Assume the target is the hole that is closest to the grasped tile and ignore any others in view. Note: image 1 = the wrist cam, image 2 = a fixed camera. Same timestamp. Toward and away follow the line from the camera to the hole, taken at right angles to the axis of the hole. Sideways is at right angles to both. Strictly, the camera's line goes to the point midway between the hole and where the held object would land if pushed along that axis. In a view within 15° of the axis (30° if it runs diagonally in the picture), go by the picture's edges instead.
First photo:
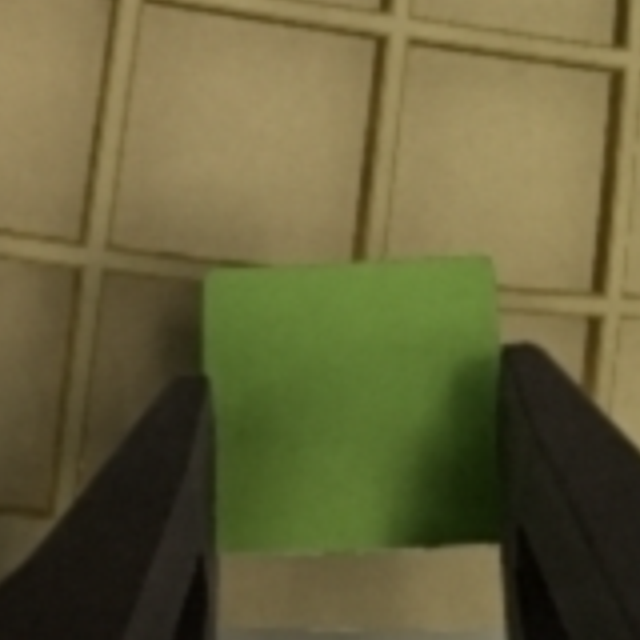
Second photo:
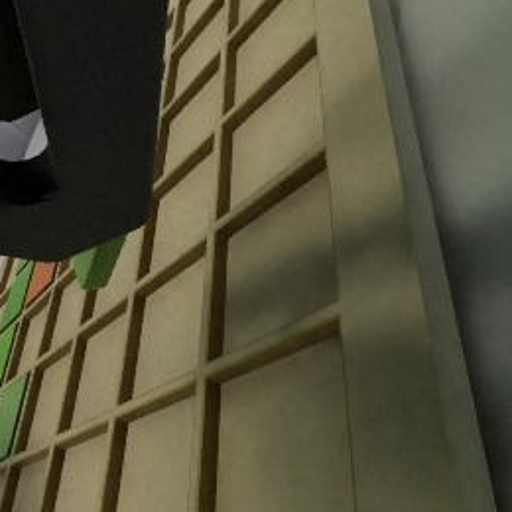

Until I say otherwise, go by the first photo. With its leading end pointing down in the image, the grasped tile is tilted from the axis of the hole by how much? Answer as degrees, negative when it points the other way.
17
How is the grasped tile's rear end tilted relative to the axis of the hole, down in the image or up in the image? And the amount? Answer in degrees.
up, 17°
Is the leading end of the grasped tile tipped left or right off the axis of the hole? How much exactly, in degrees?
right, 22°
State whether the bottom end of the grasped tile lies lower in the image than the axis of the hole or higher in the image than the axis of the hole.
higher
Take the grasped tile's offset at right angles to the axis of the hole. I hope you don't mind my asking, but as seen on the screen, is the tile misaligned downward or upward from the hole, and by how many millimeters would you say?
Upward, 4 mm
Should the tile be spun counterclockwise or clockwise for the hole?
Clockwise
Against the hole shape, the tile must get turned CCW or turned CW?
CW
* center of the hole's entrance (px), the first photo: (219,410)
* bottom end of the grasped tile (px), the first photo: (354,410)
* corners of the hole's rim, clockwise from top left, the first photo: (106,272), (357,300), (328,536), (75,518)
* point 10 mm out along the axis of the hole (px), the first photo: (244,426)
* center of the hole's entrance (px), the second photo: (263,258)
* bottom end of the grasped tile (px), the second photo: (102,169)
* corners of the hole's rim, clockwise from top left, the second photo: (214,231), (323,149), (335,299), (206,362)
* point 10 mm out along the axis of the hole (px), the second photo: (213,230)
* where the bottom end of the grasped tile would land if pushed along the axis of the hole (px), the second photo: (243,248)
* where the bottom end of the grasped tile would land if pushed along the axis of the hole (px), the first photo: (269,370)
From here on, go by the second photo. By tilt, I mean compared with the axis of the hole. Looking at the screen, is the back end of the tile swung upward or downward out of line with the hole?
downward
